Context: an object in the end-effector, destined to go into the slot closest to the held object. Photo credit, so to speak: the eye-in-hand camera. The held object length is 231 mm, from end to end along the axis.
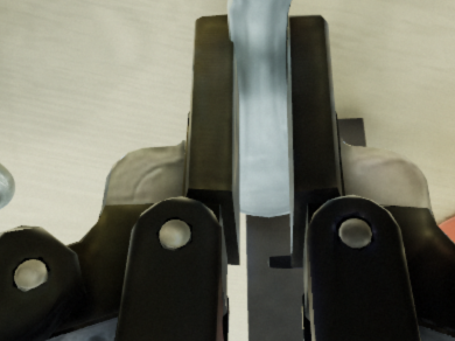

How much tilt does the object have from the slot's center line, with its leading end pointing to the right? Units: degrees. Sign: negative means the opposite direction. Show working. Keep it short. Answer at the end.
Leading end at (268, 212)
50 mm back along its center line: (265, 136)
If it were straight, that would be at (263, 125)
The difference has a component of 2.7 px to the right
At about 4.64 px/mm, that's 2.7 / 4.64 = 0.6 mm
Its tail end leans asin(0.6 / 50) = 1° that way, so its leading end points to the left
Answer: -1

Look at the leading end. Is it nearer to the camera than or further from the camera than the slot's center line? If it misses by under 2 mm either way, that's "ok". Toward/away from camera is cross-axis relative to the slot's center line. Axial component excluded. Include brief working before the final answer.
Leading end at (268, 212), slot at (306, 261)
Gap along the axis ≈ 10.7 mm
Pushed straight in, it lands at (269, 226)
Its miss has a component of 33.8 px further from the camera
Scale that way ≈ 3.45 px/mm
Offset = 33.8 / 3.45 = 9.8 mm
Answer: Further

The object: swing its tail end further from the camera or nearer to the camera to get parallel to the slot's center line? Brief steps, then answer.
If it were straight, the object would be seen about 22° from end-on
It's seen about 19° from end-on
Its tail end leans 22 - 19 = 3° nearer to the camera, so its leading end points further from the camera
Answer: Further

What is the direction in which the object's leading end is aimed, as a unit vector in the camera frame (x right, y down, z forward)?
[0.08, 0.50, 0.86]

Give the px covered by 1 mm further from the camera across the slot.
3.5
